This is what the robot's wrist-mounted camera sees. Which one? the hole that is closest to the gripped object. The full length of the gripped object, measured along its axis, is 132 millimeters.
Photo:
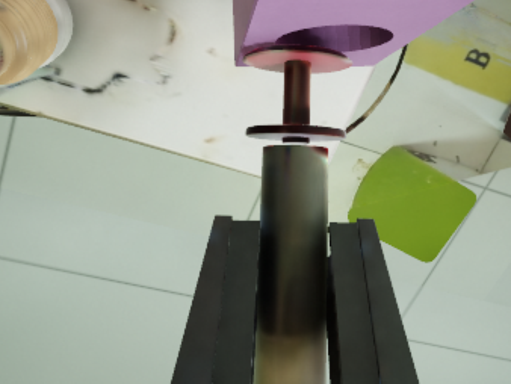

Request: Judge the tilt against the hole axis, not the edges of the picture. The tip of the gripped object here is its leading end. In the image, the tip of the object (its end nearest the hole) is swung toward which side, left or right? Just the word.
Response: right

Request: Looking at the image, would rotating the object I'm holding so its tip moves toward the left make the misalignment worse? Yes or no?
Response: No

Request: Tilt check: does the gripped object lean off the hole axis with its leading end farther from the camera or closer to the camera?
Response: Farther

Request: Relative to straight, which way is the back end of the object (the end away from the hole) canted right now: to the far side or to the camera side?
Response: Camera side

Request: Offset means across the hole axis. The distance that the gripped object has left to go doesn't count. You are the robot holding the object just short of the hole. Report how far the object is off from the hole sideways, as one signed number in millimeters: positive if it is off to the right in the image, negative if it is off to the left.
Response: -11.3 mm

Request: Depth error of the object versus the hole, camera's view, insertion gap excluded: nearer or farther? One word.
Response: farther

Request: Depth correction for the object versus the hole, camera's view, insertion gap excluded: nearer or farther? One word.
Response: nearer
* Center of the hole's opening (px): [334, 40]
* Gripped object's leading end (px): [297, 55]
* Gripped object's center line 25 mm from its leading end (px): [295, 136]
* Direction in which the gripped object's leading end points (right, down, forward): [0.02, -0.98, 0.20]
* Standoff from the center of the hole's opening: 2.0 mm
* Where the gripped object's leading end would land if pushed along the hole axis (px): [297, 49]
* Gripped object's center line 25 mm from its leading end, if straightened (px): [302, 136]
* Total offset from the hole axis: 13.2 mm
